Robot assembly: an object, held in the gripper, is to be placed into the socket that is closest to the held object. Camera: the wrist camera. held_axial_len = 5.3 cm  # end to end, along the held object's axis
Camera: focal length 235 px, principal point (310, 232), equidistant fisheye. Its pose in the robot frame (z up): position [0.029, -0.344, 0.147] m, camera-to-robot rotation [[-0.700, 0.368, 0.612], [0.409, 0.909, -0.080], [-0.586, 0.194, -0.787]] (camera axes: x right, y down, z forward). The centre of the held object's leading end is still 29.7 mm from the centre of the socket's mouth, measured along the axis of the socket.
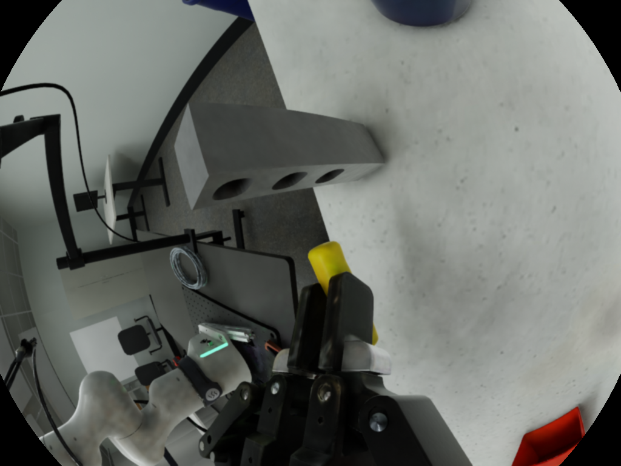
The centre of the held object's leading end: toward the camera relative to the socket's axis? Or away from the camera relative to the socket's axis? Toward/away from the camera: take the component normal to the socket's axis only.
away
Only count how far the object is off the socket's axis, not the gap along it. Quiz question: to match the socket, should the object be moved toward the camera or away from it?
Toward it
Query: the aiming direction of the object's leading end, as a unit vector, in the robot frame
[-0.05, -1.00, 0.06]
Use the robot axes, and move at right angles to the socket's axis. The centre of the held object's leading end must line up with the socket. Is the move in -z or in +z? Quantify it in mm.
+z, 3.3 mm
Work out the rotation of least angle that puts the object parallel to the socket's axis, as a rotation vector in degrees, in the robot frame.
[4, 0, 3]
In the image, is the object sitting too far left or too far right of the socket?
Right
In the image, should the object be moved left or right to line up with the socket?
Left
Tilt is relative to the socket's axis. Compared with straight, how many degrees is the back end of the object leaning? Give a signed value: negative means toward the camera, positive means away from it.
+5°
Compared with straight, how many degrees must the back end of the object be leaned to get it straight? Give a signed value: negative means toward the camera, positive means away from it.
-5°
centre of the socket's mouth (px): (289, 181)
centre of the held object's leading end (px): (321, 244)
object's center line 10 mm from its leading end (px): (330, 266)
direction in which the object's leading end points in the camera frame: [-0.41, -0.91, 0.00]
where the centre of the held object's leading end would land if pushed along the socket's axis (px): (292, 182)
